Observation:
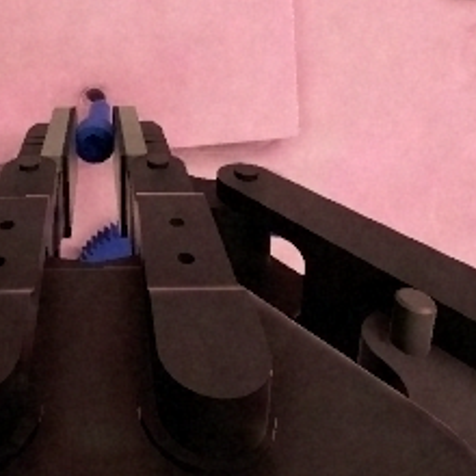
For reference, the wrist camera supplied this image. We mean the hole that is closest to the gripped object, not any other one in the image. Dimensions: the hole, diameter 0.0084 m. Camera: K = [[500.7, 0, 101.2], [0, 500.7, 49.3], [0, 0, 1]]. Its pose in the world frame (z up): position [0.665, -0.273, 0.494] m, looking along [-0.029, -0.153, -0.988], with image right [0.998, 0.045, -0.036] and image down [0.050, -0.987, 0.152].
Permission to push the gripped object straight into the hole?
No. Tilt the gripped object's back end 7° toward the top of the picture, pivoting on its leading end. Shift the gripped object 2.7 mm to the left. Then push it straight in.

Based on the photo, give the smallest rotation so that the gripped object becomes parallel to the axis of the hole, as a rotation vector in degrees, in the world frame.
[-7, 1, 0]

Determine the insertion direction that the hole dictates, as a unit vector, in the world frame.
[0.00, 0.00, -1.00]

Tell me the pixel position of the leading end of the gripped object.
[100, 110]

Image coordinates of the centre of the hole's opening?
[94, 99]

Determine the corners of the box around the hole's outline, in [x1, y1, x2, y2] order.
[82, 88, 105, 111]

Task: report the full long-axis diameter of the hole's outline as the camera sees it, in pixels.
23

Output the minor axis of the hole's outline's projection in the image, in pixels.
22

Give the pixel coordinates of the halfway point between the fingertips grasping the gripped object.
[95, 145]

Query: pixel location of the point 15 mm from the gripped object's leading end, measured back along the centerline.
[96, 128]

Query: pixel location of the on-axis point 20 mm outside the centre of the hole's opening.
[90, 115]

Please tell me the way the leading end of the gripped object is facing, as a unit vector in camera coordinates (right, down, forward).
[0.06, -0.27, 0.96]

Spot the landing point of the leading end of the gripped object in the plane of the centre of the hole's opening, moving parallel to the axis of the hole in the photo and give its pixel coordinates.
[101, 101]

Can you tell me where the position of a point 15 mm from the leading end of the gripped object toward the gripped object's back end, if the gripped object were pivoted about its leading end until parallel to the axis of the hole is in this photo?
[98, 123]
